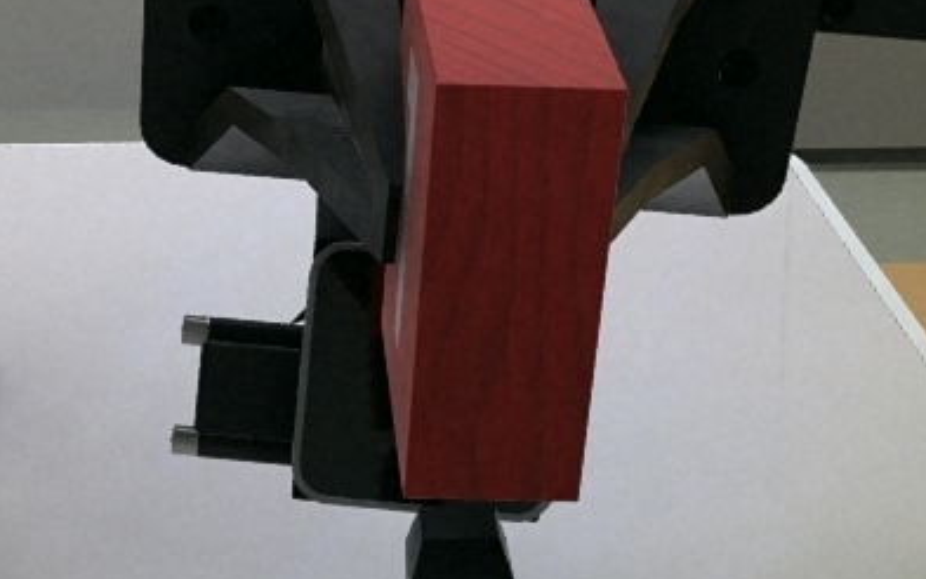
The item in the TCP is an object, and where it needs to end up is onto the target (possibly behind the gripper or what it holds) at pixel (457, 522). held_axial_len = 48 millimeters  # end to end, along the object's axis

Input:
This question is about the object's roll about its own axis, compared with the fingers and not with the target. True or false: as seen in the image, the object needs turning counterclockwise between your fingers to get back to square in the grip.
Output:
False
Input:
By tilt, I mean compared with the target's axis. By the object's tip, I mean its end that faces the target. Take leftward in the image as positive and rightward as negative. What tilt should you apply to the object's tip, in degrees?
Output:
-4.4°
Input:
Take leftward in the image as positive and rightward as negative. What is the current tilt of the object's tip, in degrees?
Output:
4.4°
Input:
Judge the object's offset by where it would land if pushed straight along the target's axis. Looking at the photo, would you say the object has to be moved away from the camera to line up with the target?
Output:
No
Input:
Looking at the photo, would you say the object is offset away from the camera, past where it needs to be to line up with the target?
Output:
Yes
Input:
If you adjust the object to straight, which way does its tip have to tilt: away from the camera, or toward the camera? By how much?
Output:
Toward the camera, 7.3 degrees
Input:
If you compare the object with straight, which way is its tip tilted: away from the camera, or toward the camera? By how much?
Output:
Away from the camera, 7.3 degrees
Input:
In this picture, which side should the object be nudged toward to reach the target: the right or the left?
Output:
It should be nudged toward the left.
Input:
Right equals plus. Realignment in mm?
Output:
-1.7 mm
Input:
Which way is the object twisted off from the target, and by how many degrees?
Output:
Counterclockwise, 6.6°
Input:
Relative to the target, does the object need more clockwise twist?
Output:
Yes.
